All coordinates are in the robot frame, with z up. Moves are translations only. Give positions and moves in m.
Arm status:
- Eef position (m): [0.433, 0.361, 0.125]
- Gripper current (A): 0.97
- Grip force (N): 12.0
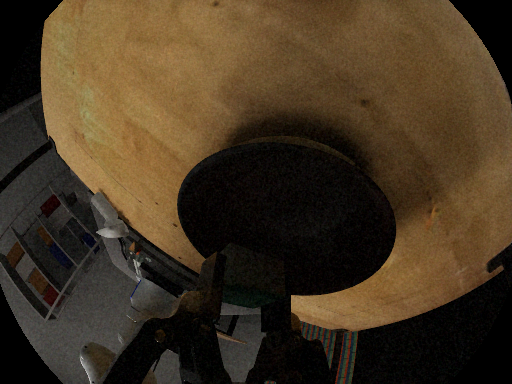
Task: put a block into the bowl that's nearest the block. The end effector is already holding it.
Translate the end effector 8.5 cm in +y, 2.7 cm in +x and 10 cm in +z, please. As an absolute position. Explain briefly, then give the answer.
Now at [0.433, 0.361, 0.125]
Move by [0.027, 0.085, 0.100]
x: 0.433 + 0.027 = 0.460
y: 0.361 + 0.085 = 0.446
z: 0.125 + 0.100 = 0.225
Final answer: [0.460, 0.446, 0.225]
